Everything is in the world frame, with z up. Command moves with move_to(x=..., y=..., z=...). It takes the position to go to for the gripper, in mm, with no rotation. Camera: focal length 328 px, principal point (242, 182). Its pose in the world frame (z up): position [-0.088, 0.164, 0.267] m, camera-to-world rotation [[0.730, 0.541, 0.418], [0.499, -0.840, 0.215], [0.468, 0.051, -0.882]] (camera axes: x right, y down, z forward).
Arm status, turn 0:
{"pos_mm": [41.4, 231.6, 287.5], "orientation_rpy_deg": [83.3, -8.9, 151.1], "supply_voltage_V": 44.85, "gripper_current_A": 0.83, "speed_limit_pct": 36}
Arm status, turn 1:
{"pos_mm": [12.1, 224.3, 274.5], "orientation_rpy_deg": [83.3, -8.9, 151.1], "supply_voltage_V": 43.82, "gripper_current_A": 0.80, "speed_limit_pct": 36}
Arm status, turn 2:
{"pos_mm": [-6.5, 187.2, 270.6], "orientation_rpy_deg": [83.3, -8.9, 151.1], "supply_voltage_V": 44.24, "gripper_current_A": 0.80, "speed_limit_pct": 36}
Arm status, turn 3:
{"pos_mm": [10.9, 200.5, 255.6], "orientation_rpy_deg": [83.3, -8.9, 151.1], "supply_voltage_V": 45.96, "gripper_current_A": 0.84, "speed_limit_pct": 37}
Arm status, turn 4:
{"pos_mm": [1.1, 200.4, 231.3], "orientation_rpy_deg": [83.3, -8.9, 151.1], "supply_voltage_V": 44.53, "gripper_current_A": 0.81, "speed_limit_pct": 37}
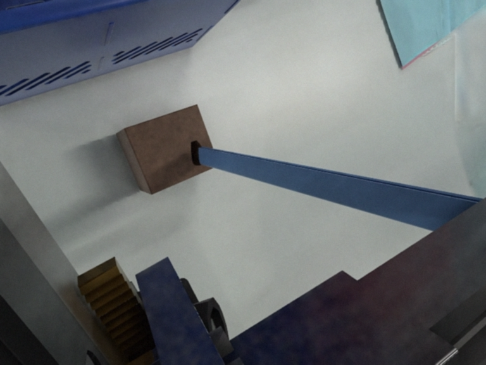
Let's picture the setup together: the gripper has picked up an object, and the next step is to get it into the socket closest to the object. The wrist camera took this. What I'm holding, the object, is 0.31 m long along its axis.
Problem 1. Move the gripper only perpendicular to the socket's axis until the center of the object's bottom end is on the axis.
move_to(x=0.0, y=202.3, z=231.3)
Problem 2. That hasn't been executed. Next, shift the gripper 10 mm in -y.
move_to(x=1.1, y=190.4, z=231.3)
